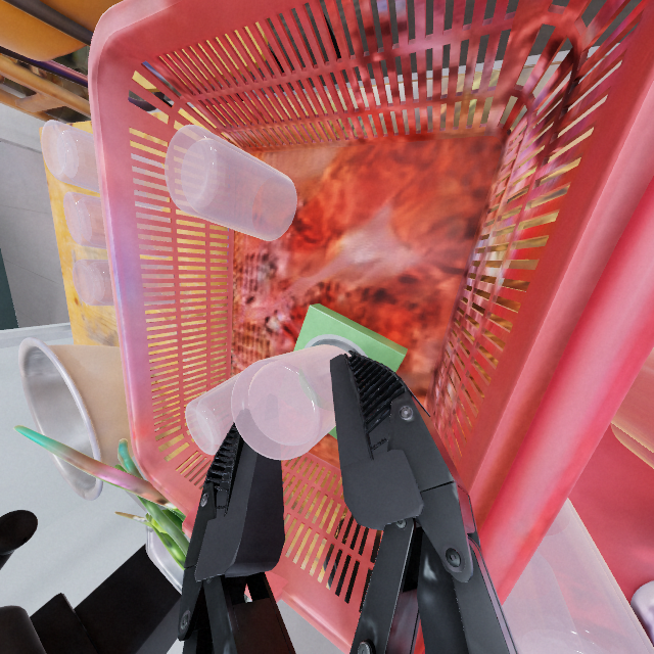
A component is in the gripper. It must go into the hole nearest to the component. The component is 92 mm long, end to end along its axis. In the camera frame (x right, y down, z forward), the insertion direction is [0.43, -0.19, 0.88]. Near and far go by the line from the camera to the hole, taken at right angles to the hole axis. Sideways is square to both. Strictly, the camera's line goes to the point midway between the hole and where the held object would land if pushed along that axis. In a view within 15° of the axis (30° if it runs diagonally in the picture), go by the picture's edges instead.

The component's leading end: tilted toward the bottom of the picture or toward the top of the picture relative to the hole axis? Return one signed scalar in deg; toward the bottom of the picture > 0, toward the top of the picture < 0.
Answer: 6
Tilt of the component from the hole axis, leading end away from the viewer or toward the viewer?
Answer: away
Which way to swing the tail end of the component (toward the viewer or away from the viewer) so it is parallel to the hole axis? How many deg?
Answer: 14° away
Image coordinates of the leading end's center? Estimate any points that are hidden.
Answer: (329, 378)
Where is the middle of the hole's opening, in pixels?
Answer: (335, 371)
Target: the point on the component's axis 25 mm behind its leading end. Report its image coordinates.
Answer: (318, 383)
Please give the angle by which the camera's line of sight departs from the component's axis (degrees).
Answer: 21
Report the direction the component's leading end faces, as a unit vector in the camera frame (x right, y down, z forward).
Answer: [0.34, 0.06, 0.94]
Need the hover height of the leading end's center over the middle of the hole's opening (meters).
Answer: 0.0168
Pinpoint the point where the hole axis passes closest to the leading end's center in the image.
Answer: (328, 378)
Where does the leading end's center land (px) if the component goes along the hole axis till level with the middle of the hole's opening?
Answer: (336, 371)
